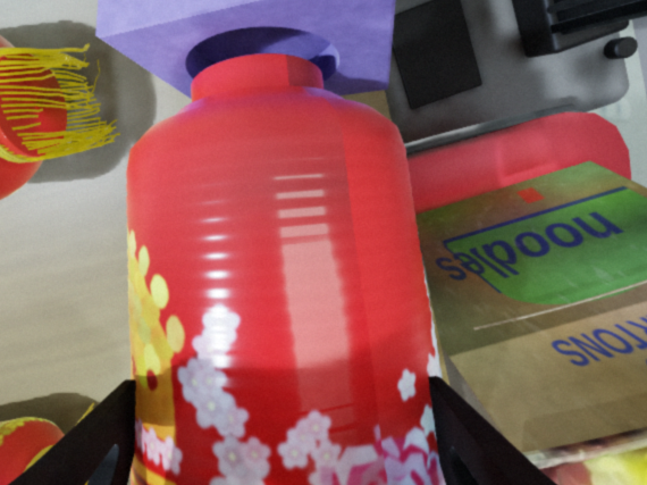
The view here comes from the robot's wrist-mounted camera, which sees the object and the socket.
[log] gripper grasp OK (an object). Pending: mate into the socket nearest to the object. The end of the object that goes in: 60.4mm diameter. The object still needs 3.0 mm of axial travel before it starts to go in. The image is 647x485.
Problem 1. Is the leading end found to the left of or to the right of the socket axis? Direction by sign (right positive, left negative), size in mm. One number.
-2.5
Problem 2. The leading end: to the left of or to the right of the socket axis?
left
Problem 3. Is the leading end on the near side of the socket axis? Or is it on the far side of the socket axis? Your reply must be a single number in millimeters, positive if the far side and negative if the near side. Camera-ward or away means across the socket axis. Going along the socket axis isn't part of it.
+8.0
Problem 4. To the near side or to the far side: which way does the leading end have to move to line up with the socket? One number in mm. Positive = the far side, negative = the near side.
-8.0
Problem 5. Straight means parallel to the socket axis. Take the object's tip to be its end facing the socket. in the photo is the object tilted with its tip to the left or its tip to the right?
left
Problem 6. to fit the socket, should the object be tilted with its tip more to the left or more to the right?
right
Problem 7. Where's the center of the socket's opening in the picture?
(262, 69)
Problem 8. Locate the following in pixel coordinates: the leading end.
(256, 84)
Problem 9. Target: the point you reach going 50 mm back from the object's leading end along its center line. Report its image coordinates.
(267, 199)
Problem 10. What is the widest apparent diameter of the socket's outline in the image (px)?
154 px
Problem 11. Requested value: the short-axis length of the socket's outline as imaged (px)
70 px
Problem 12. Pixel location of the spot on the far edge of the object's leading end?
(257, 106)
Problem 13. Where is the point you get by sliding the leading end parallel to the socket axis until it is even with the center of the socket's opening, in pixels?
(256, 77)
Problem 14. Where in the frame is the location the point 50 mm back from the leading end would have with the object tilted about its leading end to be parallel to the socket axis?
(258, 200)
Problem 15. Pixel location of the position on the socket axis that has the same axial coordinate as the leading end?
(262, 76)
